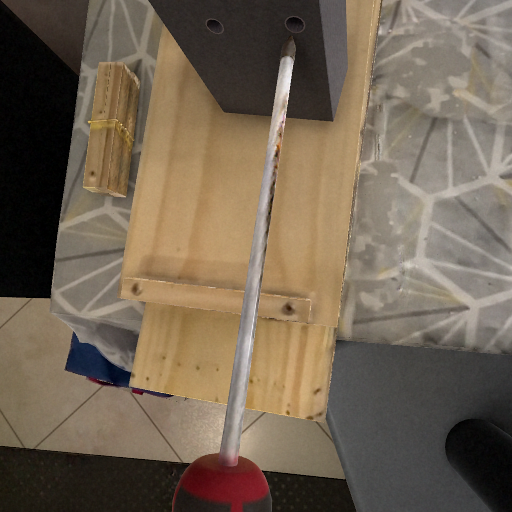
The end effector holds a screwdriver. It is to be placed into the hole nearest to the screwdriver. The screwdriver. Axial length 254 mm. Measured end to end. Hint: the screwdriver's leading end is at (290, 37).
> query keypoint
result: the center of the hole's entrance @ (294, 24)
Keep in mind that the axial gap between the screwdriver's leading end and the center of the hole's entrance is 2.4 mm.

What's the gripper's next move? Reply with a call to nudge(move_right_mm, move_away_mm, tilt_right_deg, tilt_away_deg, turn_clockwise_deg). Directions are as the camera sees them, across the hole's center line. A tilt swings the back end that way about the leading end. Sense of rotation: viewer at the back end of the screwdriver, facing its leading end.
nudge(0.3, -3.7, -7, 15, 0)
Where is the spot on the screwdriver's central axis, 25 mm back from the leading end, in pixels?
(284, 87)
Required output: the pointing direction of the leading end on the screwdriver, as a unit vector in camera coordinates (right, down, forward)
[0.12, -0.95, 0.30]
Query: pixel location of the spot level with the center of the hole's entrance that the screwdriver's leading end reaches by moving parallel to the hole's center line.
(291, 31)
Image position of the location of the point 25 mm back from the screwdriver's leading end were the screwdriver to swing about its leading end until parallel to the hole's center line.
(273, 96)
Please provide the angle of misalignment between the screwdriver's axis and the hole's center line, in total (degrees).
16
